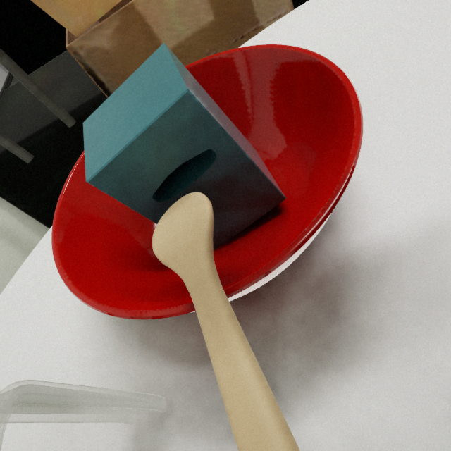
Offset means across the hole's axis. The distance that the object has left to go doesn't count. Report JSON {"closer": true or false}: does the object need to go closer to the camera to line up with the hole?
{"closer": true}
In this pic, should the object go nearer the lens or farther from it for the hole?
Nearer
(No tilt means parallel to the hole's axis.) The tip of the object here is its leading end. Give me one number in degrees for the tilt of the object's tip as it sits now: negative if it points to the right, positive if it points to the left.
+3°
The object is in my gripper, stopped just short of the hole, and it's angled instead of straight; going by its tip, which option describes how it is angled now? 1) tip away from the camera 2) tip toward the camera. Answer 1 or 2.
1
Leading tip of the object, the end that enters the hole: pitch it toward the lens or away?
Toward the lens
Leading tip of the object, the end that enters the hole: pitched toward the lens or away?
Away
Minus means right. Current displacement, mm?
8 mm
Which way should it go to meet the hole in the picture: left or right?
Right
